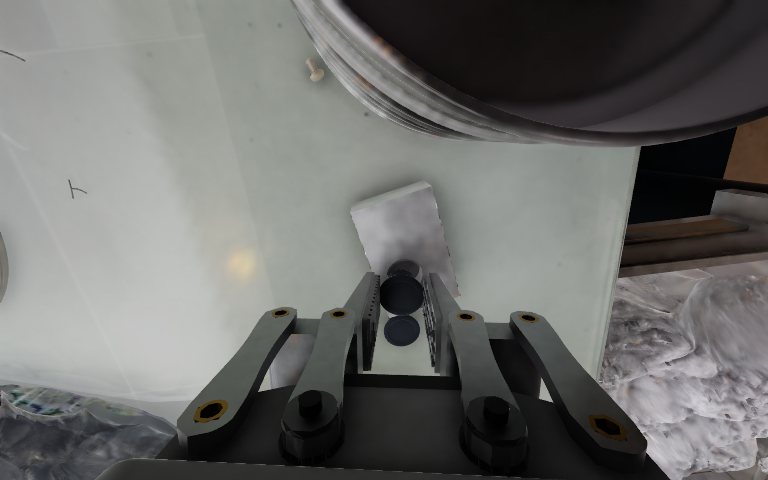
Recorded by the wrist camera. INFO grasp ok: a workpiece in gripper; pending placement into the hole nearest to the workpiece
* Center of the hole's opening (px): (404, 275)
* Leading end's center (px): (401, 281)
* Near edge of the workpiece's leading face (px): (398, 269)
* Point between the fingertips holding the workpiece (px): (401, 295)
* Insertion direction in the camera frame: [-0.06, -0.33, 0.94]
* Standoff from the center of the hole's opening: 3.2 mm
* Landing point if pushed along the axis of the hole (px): (400, 278)
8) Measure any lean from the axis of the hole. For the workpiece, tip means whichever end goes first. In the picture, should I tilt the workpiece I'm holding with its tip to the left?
Yes
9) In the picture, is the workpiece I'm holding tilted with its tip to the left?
No
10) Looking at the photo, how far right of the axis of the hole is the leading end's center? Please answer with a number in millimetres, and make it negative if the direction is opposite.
-2.9
